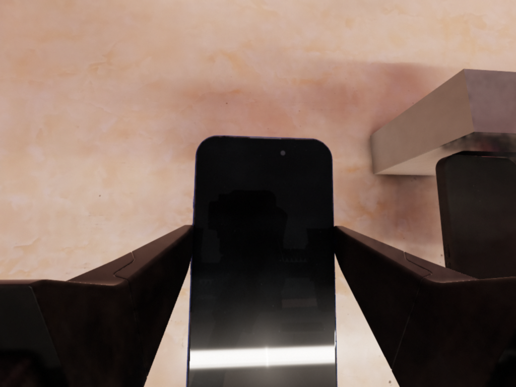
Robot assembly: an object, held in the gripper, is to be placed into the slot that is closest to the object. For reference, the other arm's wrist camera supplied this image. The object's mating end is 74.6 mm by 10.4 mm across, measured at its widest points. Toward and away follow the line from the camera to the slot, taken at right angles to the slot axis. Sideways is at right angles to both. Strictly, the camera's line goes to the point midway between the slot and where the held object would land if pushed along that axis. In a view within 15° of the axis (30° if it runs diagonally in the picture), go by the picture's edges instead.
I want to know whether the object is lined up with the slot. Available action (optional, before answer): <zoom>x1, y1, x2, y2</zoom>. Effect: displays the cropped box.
<zoom>316, 120, 516, 320</zoom>
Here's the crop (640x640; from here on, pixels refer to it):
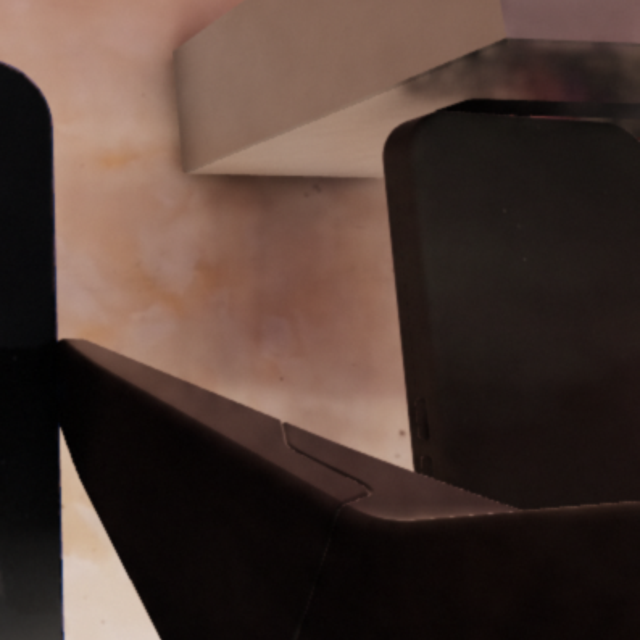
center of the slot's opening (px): (570, 109)
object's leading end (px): (510, 120)
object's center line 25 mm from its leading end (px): (521, 206)
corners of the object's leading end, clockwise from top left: (396, 119), (431, 107), (626, 121), (583, 132)
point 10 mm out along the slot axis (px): (576, 142)
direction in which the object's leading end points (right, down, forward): [0.03, -0.99, 0.15]
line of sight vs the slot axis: 77 degrees
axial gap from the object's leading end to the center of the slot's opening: 5 mm
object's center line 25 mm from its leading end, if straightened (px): (524, 206)
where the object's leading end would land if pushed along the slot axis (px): (507, 103)
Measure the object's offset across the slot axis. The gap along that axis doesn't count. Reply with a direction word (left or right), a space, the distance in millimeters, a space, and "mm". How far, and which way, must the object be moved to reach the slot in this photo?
right 12 mm
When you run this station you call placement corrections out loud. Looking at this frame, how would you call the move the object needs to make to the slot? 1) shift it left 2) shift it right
2
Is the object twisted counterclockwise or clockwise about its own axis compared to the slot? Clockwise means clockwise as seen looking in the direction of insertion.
clockwise
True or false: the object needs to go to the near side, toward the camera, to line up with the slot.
False
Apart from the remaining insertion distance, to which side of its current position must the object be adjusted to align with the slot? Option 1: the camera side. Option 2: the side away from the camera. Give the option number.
2
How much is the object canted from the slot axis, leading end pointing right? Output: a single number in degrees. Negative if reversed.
+1
